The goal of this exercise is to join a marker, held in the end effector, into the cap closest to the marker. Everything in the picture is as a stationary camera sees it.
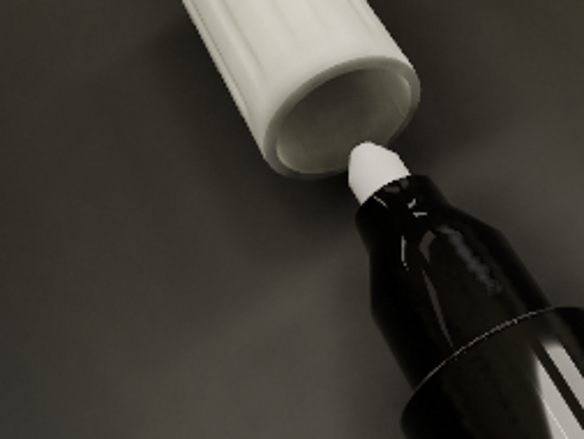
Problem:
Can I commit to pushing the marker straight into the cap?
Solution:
Yes. It's lined up and straight, so slide it straight in.
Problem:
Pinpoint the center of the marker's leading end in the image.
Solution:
(359, 147)
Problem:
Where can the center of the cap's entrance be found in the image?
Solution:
(344, 122)
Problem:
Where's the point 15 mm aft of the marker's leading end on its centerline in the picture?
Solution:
(454, 302)
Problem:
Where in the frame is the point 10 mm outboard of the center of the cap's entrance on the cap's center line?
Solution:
(402, 217)
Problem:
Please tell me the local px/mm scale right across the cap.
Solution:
12.8
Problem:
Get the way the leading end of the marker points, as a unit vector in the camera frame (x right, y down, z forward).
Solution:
[-0.45, -0.80, 0.41]
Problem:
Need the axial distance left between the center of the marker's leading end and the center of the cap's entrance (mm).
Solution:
4
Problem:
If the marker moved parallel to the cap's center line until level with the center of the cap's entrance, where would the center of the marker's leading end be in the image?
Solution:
(338, 113)
